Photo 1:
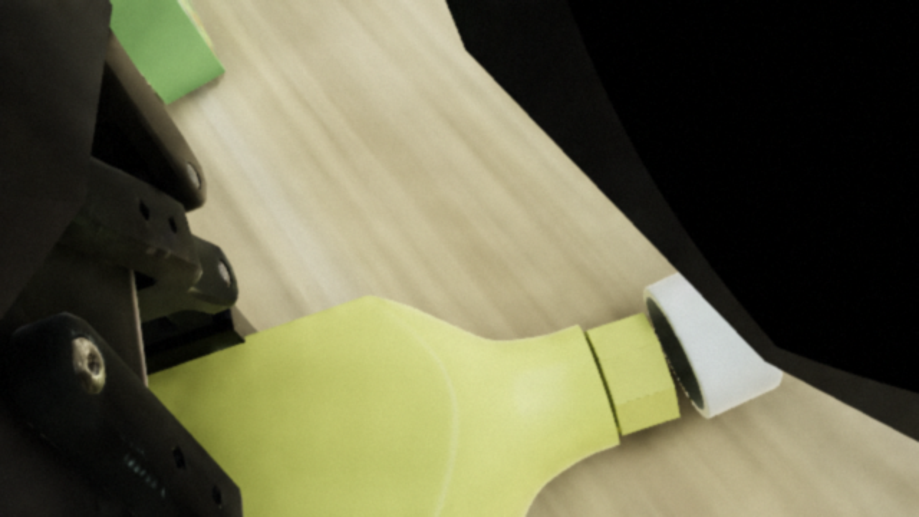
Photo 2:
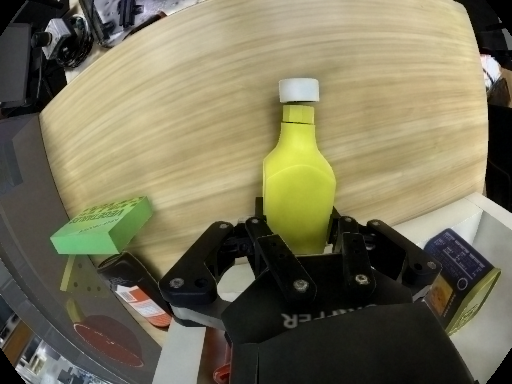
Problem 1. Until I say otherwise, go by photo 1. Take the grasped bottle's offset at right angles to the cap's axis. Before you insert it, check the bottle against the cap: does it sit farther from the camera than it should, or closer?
Farther
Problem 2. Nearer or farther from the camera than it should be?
farther
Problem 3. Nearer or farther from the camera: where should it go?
nearer
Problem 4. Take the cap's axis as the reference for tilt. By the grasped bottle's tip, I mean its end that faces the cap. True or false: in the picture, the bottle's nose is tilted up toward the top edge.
False
